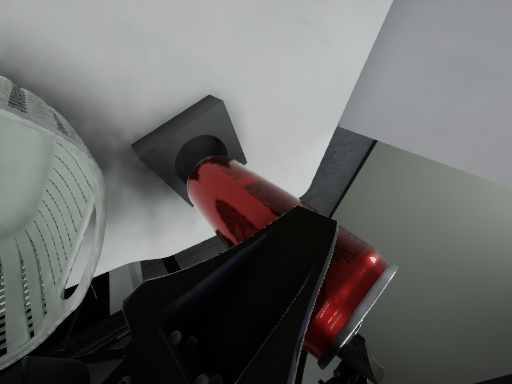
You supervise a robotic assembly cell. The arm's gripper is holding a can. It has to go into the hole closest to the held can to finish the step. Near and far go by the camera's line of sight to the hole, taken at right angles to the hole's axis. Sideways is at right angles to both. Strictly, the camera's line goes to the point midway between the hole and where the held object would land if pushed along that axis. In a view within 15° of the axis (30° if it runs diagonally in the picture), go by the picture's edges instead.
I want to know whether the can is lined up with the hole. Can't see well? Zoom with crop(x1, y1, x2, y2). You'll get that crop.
crop(140, 40, 420, 320)
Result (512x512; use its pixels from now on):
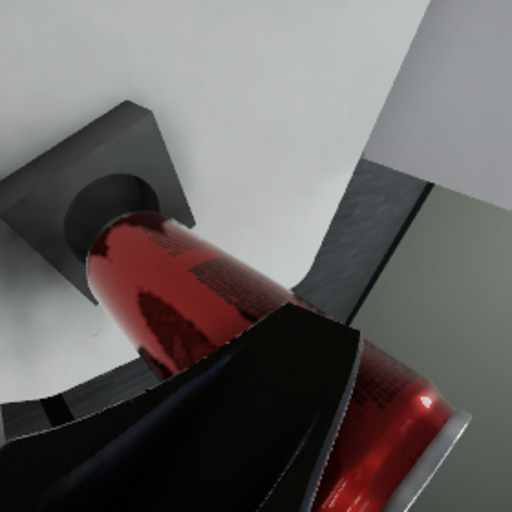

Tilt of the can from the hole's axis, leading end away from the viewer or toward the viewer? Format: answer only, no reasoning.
away

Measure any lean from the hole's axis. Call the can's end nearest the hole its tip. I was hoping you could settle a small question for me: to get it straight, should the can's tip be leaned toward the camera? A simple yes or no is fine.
Yes

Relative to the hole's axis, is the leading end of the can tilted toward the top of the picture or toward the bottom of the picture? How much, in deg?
down, 1°

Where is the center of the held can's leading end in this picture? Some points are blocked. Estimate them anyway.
(134, 257)

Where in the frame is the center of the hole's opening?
(116, 224)

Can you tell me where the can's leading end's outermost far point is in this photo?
(161, 281)

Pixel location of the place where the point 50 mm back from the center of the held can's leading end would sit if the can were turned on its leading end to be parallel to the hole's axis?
(190, 311)

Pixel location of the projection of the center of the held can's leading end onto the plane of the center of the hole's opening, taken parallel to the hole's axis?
(110, 234)
